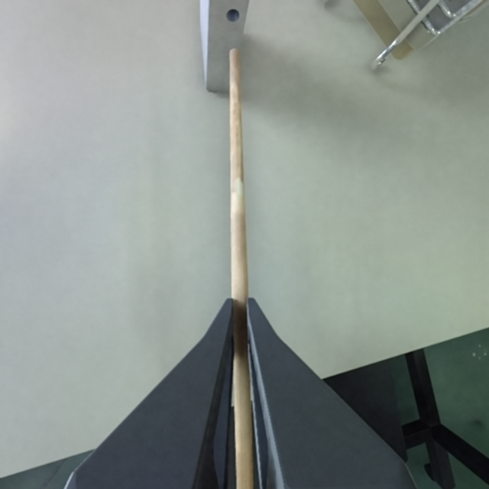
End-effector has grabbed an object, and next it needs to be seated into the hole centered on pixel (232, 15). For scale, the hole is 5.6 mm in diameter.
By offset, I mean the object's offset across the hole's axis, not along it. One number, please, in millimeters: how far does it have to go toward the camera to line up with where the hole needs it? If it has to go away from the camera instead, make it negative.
+8.9 mm

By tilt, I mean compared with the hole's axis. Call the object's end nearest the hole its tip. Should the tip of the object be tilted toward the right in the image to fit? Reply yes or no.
no

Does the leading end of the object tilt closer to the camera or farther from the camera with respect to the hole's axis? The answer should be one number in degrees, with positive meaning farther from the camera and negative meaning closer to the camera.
-0.8

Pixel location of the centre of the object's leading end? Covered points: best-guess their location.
[234, 51]

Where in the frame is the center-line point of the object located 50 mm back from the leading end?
[237, 159]

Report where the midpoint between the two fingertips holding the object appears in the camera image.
[240, 308]

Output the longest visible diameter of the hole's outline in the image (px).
13 px

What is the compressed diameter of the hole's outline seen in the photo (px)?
13 px

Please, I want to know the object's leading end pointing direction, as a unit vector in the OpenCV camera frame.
[-0.03, -1.00, 0.00]

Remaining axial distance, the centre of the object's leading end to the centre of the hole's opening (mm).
8.2 mm

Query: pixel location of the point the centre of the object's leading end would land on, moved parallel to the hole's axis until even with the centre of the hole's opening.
[232, 34]

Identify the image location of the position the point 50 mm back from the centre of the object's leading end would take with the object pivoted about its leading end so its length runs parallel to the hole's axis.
[243, 158]

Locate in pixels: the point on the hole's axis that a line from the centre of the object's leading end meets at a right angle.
[234, 34]
